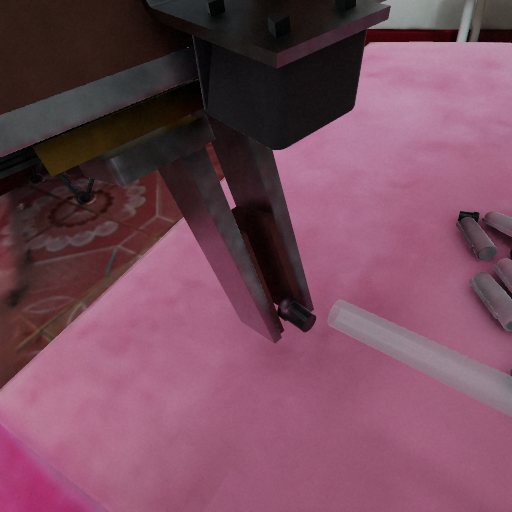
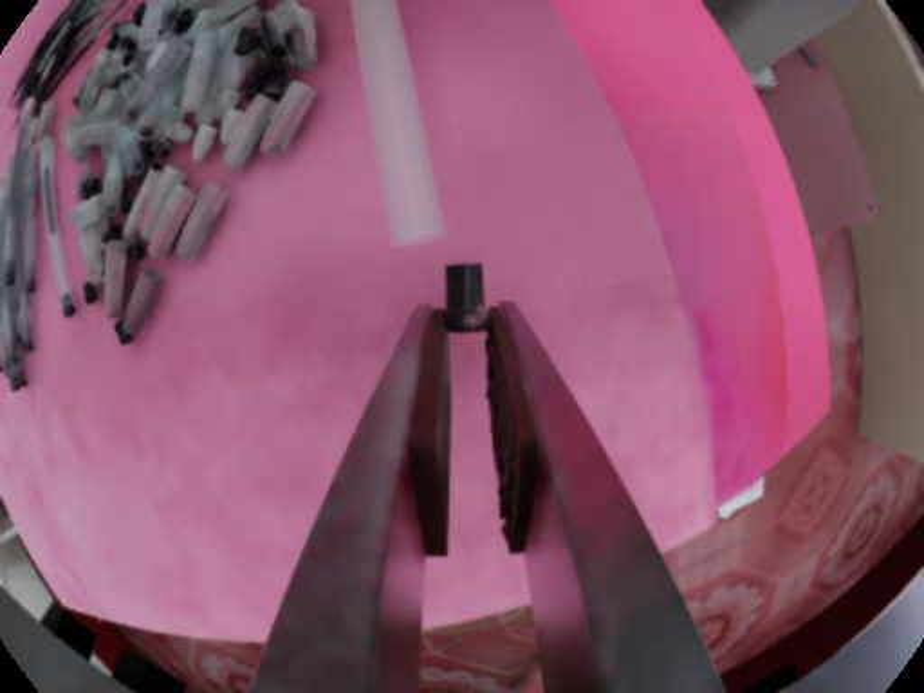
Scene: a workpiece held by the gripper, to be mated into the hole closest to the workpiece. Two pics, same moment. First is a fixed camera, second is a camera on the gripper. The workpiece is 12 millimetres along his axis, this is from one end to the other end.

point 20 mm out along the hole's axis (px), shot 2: x=441, y=350
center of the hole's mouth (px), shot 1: x=335, y=312
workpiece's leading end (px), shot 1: x=309, y=323
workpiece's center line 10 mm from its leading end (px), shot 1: x=288, y=308
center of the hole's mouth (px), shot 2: x=418, y=239

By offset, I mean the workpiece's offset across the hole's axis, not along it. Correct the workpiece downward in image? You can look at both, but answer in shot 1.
No

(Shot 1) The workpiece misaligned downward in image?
Yes
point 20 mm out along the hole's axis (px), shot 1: x=286, y=289
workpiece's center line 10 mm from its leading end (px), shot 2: x=466, y=319

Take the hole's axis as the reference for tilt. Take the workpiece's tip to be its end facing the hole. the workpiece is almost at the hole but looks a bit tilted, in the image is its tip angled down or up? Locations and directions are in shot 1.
its tip is angled down.

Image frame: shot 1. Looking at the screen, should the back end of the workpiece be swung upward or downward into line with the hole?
downward
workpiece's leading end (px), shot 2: x=463, y=265
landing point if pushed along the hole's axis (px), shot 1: x=324, y=331

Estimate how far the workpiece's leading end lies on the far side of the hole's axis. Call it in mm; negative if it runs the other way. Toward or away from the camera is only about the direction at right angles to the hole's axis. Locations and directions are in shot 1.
-1.2

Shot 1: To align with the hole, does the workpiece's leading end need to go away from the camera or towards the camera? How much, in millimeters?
1.2 mm away
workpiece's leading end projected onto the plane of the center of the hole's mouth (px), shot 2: x=457, y=234
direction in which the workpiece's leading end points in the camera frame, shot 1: [0.67, 0.43, -0.61]

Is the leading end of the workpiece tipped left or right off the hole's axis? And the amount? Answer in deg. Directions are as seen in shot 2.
9° right

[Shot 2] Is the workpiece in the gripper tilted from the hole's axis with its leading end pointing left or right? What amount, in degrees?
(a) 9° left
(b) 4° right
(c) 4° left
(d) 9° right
d
